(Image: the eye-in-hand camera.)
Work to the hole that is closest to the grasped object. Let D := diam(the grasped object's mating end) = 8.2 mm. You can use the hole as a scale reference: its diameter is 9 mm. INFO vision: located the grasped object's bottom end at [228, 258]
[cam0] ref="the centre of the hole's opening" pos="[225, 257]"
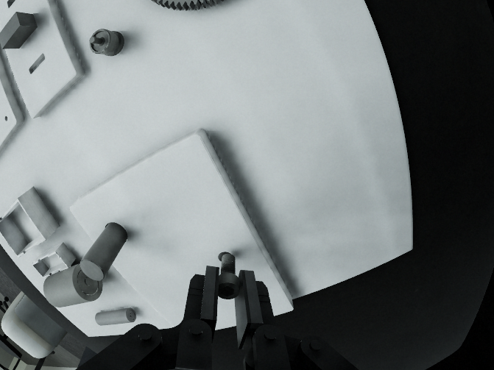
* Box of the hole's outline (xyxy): [218, 252, 232, 262]
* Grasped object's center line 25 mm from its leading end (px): [227, 287]
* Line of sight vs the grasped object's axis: 38°
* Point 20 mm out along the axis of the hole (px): [223, 280]
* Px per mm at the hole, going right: 1.6
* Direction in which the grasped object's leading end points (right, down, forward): [-0.05, -0.38, 0.92]
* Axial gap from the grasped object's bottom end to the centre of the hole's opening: 4.6 mm
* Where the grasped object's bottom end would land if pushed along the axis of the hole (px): [228, 253]
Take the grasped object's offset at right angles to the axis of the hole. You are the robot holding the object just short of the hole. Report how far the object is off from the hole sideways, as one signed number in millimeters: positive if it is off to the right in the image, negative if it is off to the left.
+1.9 mm
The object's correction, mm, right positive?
-1.9 mm
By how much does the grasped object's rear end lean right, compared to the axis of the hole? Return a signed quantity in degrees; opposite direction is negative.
1
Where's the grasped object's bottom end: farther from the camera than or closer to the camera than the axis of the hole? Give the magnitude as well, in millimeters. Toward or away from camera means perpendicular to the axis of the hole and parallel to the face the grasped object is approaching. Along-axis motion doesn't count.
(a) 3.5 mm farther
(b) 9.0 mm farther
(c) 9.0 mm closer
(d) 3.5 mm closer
d
